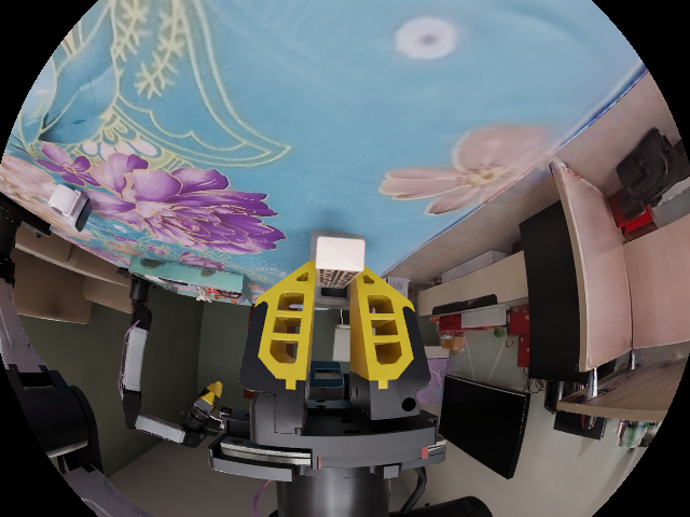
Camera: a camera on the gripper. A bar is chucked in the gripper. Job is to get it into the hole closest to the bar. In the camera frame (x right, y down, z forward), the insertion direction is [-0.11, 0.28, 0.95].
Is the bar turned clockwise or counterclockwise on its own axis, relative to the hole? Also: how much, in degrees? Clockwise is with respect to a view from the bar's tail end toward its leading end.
1° counterclockwise
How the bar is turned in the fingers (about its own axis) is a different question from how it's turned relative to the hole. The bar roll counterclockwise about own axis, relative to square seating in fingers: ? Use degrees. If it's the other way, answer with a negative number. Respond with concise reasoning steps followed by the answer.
Across its leading end, its midline runs from (318, 277) to (343, 279)
Square in the fingers, that would run from (318, 278) to (343, 279)
So it's rolled about 2° clockwise
Answer: -2
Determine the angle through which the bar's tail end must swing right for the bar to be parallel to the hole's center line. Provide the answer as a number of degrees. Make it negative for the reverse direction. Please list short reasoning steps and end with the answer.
Leading end at (331, 278)
50 mm back along its center line: (335, 266)
If it were straight, that would be at (337, 258)
The difference has a component of 1.6 px left
At about 2.03 px/mm, that's 1.6 / 2.03 = 0.8 mm
Its tail end leans asin(0.8 / 50) = 1° that way, so its leading end points right
Answer: 1
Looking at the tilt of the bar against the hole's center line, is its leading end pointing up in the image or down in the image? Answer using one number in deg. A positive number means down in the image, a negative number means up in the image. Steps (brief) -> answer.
Leading end at (331, 278)
50 mm back along its center line: (335, 266)
If it were straight, that would be at (337, 258)
The difference has a component of 8.5 px down in the image
At about 1.96 px/mm, that's 8.5 / 1.96 = 4.3 mm
Its tail end leans asin(4.3 / 50) = 5° that way, so its leading end points up in the image
Answer: -5
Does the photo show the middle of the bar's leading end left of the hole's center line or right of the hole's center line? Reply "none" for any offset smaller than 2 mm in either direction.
left
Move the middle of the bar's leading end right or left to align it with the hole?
right
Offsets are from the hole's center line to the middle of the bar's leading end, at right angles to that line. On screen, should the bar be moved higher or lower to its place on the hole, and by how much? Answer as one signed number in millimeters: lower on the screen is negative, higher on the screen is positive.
-4.0 mm
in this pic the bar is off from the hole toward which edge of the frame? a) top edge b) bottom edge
a
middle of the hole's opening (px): (336, 285)
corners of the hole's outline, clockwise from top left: (322, 273), (352, 276), (351, 298), (320, 295)
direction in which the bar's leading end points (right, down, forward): [-0.10, 0.20, 0.98]
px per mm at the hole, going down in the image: 1.4
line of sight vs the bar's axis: 7°
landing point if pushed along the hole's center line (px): (330, 280)
